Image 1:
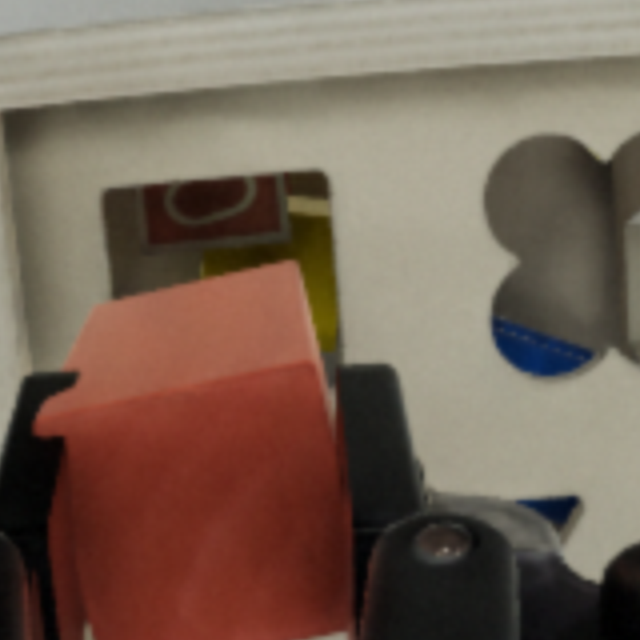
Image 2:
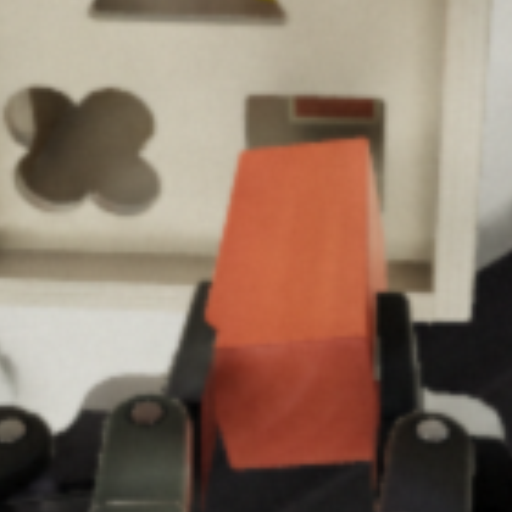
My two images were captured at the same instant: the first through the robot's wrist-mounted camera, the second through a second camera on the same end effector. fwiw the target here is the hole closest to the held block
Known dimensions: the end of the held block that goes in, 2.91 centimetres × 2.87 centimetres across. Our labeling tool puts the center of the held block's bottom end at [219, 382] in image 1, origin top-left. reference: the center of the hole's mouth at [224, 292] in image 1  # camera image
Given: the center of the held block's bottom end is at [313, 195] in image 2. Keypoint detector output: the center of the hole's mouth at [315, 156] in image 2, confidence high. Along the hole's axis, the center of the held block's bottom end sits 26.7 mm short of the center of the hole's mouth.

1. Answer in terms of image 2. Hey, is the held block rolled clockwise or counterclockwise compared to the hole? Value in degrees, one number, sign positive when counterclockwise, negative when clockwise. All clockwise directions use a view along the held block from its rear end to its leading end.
9

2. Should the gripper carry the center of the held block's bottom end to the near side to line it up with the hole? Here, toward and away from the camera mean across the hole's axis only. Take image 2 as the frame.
no

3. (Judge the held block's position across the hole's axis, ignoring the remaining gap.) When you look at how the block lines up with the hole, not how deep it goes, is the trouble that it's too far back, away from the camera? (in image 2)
No

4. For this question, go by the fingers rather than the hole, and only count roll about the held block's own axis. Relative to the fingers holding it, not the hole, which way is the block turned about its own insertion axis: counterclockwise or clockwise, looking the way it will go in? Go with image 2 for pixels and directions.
Counterclockwise

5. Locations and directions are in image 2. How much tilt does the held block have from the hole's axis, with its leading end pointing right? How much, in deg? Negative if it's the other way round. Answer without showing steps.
-2

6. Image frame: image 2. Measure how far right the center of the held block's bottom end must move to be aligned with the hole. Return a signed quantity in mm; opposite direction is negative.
-0.6

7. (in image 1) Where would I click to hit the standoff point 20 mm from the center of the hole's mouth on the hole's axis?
[224, 318]

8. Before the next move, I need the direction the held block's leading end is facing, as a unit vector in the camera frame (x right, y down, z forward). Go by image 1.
[0.10, -0.27, 0.96]

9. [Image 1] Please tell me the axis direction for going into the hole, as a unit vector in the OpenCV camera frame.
[0.08, -0.27, 0.96]

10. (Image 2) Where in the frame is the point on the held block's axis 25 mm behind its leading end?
[308, 270]

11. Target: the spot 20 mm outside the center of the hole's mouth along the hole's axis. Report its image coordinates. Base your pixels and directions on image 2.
[309, 204]

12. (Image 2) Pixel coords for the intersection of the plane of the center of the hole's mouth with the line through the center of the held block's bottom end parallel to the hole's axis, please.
[320, 131]

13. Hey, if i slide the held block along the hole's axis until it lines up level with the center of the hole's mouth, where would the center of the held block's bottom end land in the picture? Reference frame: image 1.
[219, 340]
